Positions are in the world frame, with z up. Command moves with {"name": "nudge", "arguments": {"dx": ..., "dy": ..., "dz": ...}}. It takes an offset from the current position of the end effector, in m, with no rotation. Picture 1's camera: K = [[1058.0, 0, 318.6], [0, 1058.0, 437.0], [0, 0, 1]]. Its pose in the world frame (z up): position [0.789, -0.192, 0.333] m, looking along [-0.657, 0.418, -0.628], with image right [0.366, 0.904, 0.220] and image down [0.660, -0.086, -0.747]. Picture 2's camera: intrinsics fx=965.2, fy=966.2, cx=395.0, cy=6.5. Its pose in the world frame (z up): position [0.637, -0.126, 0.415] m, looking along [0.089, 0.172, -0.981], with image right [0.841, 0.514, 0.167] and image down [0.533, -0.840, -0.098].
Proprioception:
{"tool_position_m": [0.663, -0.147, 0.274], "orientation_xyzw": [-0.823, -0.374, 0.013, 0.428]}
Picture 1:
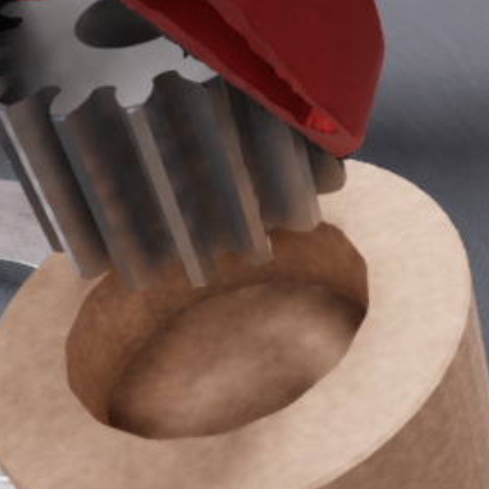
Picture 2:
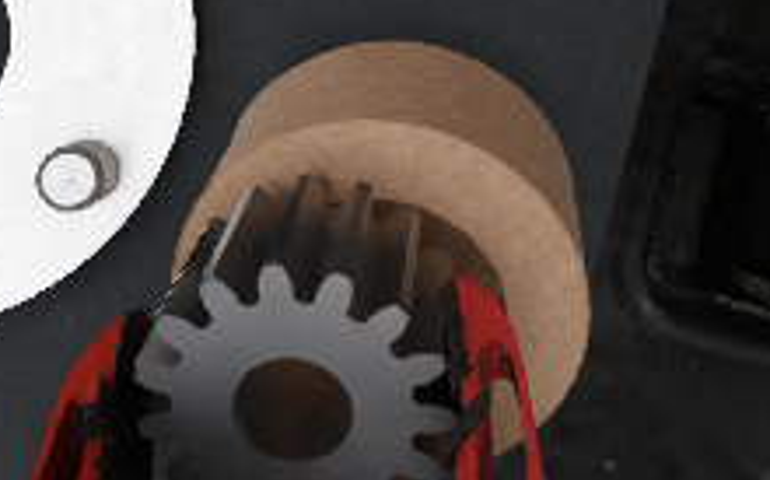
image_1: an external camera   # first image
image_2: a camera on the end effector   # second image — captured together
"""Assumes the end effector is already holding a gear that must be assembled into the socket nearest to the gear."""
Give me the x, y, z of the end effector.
[0.663, -0.147, 0.274]
